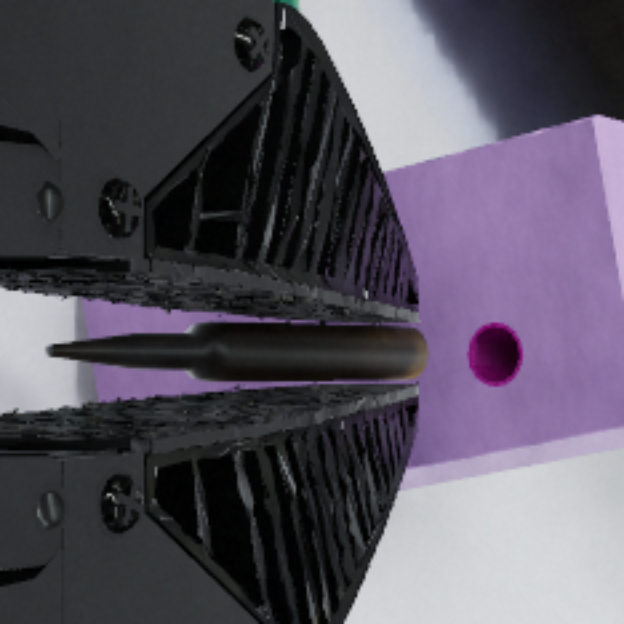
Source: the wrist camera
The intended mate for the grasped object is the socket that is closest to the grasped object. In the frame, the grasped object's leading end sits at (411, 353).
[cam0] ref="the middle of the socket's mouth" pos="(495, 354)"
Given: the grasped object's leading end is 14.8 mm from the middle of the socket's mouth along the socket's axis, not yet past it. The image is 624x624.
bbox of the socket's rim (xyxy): [471, 326, 519, 382]
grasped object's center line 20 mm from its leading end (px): (267, 352)
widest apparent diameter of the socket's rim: 56 px
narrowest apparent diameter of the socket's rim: 48 px
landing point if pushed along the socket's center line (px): (482, 353)
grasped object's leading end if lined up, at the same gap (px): (424, 353)
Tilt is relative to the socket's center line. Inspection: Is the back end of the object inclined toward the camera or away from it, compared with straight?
The back end is inclined 13° away from the camera.
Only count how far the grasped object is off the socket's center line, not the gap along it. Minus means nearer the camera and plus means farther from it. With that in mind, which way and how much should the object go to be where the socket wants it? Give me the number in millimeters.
-2.0 mm
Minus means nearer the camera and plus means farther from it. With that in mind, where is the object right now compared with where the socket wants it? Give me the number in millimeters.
+2.0 mm
